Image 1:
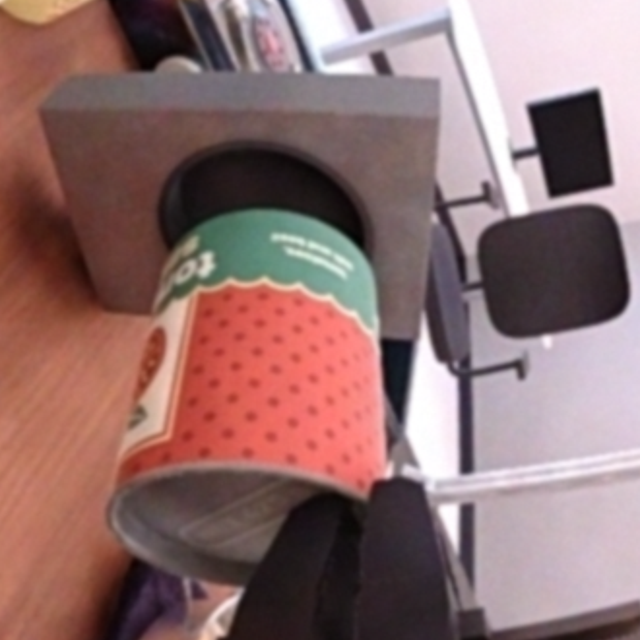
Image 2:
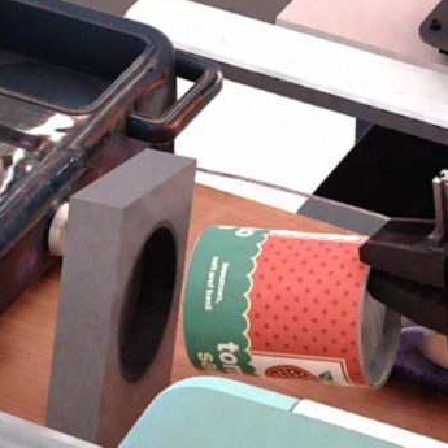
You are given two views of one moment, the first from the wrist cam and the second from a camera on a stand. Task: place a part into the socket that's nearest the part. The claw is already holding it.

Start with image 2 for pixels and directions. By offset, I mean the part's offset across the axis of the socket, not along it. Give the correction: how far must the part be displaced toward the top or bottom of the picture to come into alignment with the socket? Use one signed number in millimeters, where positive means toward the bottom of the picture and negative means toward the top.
+7.1 mm

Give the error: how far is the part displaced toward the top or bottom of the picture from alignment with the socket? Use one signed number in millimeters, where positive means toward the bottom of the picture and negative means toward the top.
-7.1 mm

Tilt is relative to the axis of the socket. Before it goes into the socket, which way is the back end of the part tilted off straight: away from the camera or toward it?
The back end is tilted 2.8° toward the camera.

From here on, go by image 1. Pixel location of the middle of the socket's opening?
[263, 234]

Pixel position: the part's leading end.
[268, 293]

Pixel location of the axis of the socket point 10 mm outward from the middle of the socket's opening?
[256, 254]

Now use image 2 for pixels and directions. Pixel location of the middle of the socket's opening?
[148, 301]

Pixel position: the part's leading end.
[206, 298]

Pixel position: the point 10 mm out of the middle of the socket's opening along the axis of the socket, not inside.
[169, 306]

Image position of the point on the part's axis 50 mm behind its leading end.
[314, 307]

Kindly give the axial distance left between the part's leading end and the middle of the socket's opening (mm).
26.1 mm

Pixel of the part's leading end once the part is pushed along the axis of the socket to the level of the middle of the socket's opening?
[151, 285]

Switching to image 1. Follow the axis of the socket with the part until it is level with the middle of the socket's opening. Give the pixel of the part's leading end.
[284, 238]

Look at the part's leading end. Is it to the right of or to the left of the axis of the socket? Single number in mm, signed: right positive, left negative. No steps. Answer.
7.1

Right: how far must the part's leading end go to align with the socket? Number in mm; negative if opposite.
-7.1
